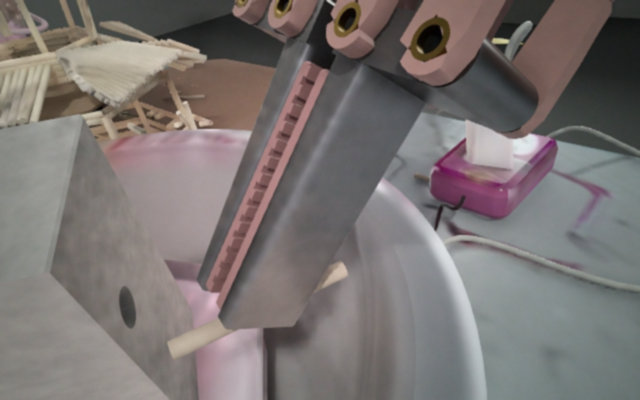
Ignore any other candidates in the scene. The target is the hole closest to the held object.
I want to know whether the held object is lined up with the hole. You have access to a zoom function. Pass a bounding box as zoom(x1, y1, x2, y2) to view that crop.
zoom(90, 200, 290, 400)
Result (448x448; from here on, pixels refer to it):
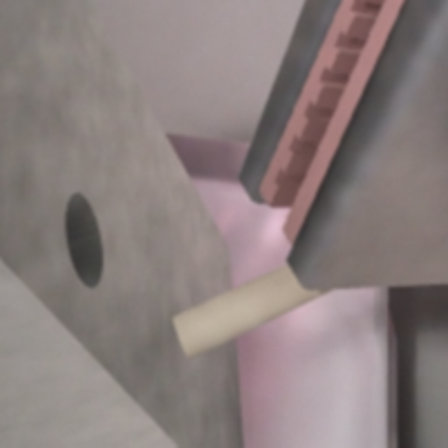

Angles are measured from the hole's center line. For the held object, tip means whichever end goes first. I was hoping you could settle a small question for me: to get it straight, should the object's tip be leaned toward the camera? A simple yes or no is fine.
No

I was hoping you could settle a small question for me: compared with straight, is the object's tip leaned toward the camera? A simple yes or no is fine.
Yes
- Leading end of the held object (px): (181, 338)
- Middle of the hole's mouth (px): (84, 240)
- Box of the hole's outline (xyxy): [65, 193, 102, 288]
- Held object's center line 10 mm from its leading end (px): (272, 295)
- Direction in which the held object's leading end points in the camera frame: [-0.87, 0.35, -0.35]
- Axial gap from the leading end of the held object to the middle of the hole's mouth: 8 mm
